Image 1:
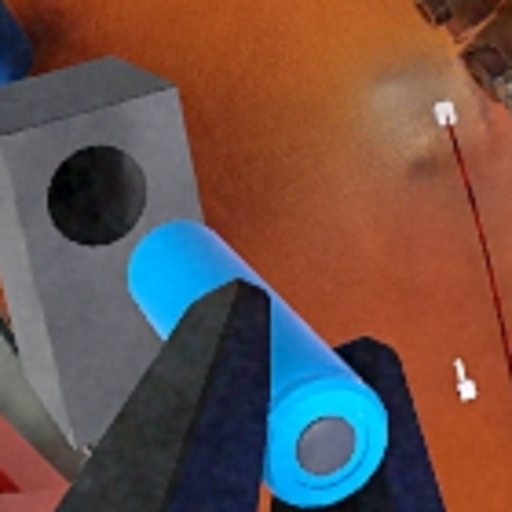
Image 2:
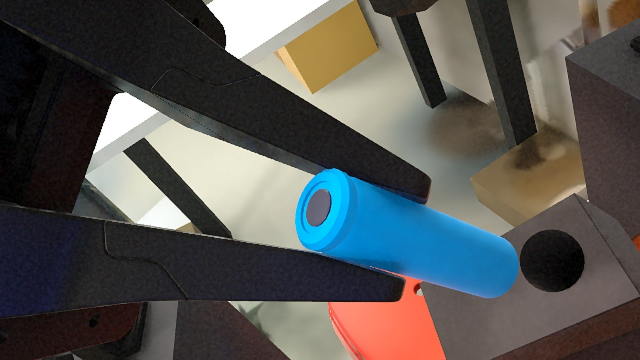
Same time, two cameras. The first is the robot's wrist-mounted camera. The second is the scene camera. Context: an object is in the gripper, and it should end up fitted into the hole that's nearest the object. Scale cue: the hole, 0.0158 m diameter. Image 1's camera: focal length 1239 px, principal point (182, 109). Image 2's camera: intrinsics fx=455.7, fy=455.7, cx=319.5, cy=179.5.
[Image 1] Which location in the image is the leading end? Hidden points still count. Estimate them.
(176, 267)
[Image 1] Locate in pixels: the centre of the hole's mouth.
(98, 196)
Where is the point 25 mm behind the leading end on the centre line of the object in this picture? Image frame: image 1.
(240, 343)
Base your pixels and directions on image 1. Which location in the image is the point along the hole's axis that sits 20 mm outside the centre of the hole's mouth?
(142, 231)
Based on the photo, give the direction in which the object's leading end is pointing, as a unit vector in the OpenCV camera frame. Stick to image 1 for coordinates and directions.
[-0.31, -0.24, 0.92]
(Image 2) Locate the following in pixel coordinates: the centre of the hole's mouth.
(550, 260)
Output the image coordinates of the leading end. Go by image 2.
(491, 266)
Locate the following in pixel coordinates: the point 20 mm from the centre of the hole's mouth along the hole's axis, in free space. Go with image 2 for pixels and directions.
(512, 245)
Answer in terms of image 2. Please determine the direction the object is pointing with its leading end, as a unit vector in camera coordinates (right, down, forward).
[0.78, 0.30, 0.54]
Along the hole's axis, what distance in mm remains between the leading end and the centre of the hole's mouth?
22.5 mm
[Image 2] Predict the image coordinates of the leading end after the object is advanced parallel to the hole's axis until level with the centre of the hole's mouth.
(536, 280)
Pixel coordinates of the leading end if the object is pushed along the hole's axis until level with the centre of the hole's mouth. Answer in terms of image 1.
(123, 224)
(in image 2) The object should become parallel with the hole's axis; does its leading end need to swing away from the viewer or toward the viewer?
away
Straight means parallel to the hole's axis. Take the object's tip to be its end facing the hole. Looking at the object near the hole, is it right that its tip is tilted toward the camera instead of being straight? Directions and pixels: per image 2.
Yes
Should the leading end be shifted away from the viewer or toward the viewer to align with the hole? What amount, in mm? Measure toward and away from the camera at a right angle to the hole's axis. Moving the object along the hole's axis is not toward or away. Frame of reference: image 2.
1.8 mm toward
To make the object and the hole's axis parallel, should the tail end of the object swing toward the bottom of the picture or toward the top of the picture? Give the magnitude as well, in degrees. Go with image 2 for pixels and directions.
1° down
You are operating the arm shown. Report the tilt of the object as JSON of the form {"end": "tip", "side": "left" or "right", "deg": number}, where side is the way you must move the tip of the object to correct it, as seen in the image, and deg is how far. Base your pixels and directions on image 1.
{"end": "tip", "side": "left", "deg": 3}
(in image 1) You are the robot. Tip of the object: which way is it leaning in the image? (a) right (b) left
a
